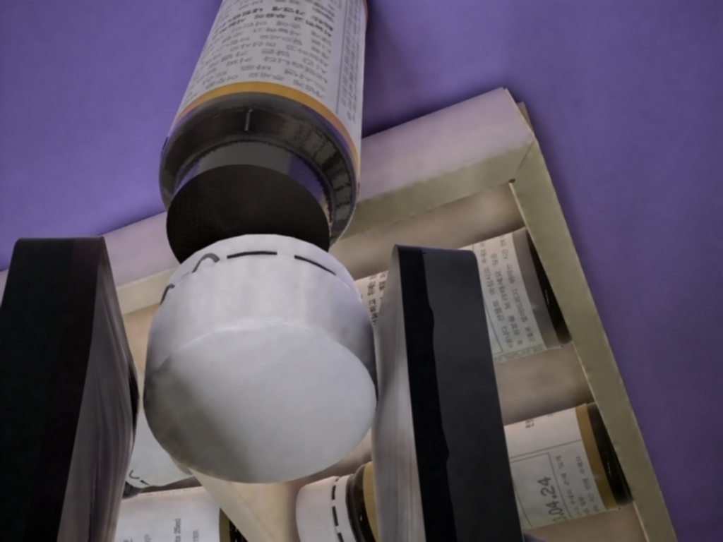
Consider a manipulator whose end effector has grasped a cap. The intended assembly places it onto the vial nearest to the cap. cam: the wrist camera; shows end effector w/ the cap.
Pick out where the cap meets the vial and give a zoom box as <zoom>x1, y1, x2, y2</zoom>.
<zoom>120, 50, 490, 420</zoom>
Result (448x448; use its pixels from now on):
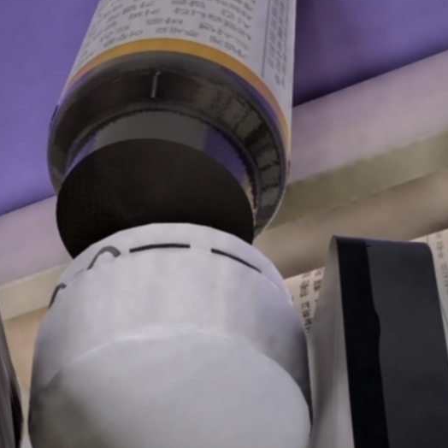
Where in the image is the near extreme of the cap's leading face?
(192, 222)
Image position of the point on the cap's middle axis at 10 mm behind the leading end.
(172, 404)
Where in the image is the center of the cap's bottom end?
(172, 320)
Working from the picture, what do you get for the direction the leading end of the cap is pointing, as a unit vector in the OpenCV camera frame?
[-0.09, -0.61, 0.79]
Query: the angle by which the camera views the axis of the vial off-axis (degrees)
36°
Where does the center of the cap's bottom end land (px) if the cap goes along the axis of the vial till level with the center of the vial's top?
(185, 246)
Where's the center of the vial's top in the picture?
(155, 224)
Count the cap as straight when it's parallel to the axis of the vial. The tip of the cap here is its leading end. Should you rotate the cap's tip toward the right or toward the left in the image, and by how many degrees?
Toward the right, 6°
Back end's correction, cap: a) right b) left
b
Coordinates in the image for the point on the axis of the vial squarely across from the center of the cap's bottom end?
(139, 298)
